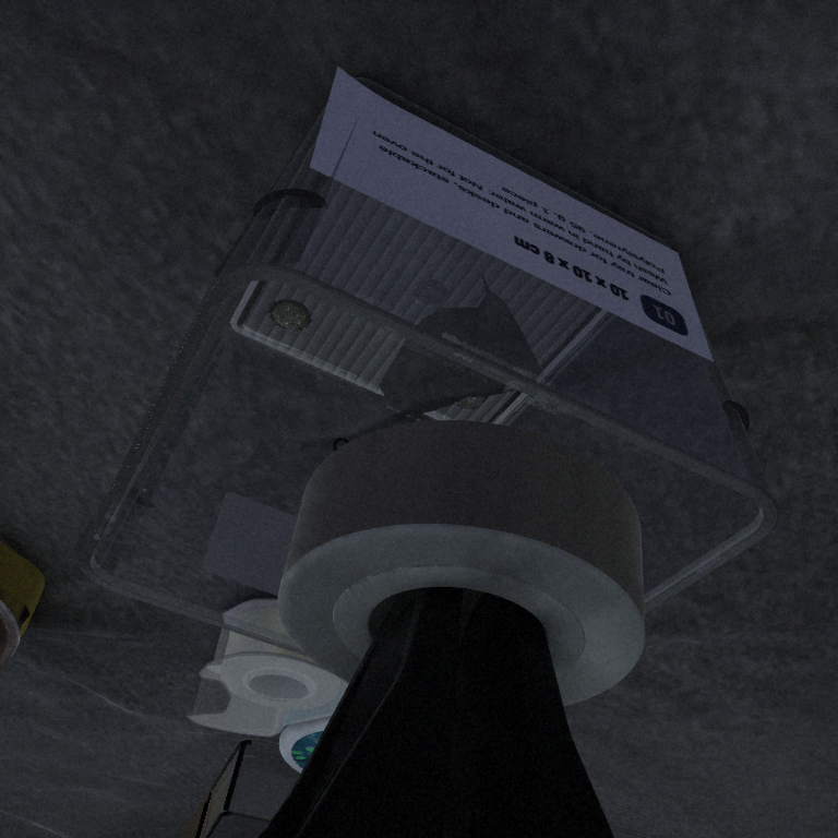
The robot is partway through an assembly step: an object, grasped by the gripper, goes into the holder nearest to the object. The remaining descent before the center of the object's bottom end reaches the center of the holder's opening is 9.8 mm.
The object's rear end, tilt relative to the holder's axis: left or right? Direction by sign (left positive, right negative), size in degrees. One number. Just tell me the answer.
1

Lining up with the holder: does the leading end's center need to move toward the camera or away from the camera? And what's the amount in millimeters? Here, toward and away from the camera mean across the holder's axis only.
away, 21.8 mm
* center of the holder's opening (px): [394, 548]
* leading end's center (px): [468, 530]
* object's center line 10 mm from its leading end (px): [462, 584]
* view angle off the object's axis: 55 degrees
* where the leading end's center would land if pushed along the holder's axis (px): [472, 482]
